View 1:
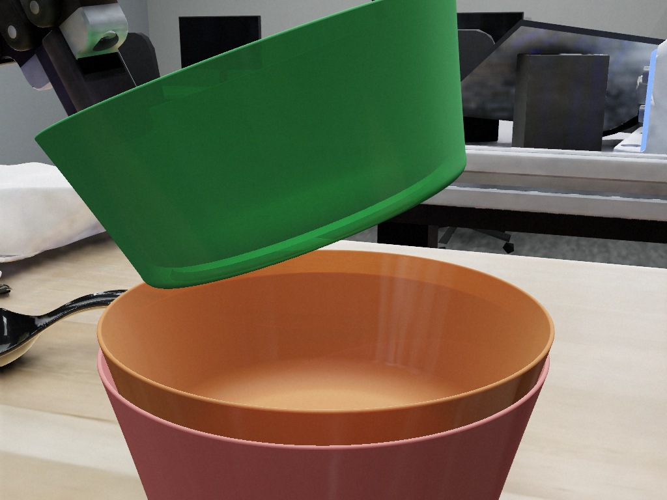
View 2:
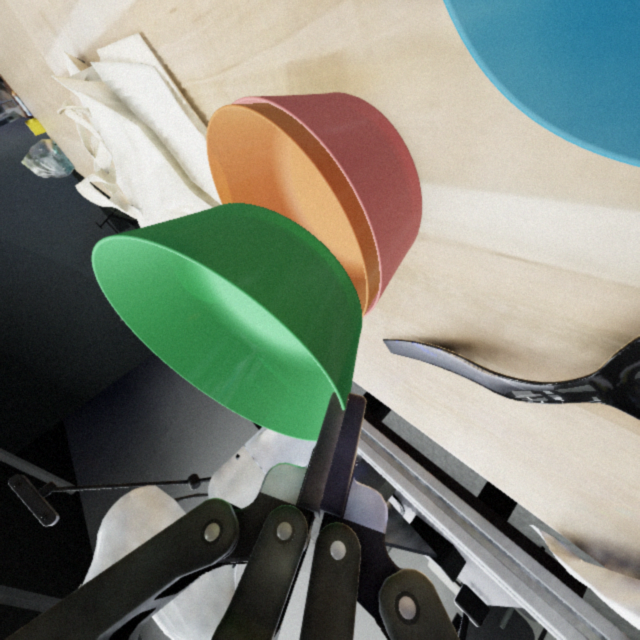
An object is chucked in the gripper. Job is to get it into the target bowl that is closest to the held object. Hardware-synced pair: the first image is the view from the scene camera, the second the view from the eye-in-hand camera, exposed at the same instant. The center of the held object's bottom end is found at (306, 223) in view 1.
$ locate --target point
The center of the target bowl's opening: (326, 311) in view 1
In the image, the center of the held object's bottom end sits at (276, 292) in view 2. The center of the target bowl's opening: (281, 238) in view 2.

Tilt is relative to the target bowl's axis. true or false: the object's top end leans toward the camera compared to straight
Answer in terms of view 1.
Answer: false
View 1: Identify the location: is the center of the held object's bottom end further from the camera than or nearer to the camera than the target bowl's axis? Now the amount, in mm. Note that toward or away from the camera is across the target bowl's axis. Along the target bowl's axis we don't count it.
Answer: 20.0 mm further
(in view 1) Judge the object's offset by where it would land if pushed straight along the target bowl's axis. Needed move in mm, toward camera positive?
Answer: 20.0 mm
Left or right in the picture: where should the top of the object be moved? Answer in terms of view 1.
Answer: Right
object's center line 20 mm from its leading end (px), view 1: (282, 157)
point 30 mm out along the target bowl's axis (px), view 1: (326, 203)
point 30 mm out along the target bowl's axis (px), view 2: (235, 269)
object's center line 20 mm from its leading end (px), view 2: (254, 318)
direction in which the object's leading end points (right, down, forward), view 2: [0.45, -0.68, 0.58]
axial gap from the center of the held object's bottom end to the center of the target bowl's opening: 19.8 mm
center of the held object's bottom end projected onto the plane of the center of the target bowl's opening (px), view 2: (304, 270)
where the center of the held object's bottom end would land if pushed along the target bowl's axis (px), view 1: (306, 288)
